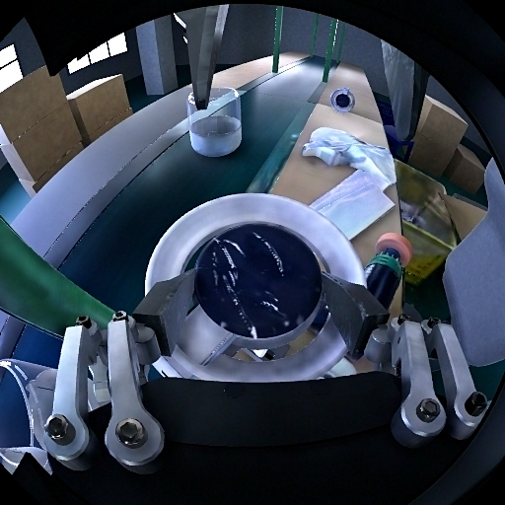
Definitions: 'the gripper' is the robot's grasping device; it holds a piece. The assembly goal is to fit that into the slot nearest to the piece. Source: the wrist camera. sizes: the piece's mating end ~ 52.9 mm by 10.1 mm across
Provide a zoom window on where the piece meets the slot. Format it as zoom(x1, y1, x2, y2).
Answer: zoom(200, 290, 300, 390)
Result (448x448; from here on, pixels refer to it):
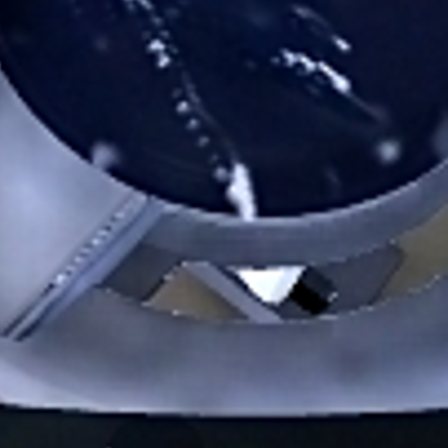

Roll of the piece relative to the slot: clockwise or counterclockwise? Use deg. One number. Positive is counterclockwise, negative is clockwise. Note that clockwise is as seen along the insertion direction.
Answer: -2

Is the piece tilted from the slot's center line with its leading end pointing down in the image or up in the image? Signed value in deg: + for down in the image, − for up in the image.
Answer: 1

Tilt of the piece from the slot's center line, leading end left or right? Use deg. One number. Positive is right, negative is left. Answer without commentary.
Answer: -1

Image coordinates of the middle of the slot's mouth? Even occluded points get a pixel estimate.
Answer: (261, 253)

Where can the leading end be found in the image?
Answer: (217, 242)

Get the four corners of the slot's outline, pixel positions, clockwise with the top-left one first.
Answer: (207, 187), (341, 288), (318, 319), (182, 216)

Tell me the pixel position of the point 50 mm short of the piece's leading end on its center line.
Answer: (223, 204)

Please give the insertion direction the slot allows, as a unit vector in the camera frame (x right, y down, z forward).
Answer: [-0.03, 0.55, 0.83]

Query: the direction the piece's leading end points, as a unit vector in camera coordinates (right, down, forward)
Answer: [-0.04, 0.57, 0.82]

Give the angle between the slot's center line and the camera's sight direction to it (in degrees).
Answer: 10°

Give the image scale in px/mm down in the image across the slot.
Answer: 3.0

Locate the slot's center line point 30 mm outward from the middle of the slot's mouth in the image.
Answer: (267, 236)

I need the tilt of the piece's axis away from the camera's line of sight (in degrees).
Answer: 12°

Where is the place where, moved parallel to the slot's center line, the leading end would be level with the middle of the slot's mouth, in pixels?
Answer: (217, 254)

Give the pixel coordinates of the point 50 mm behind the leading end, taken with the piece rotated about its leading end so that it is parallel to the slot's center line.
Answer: (220, 208)
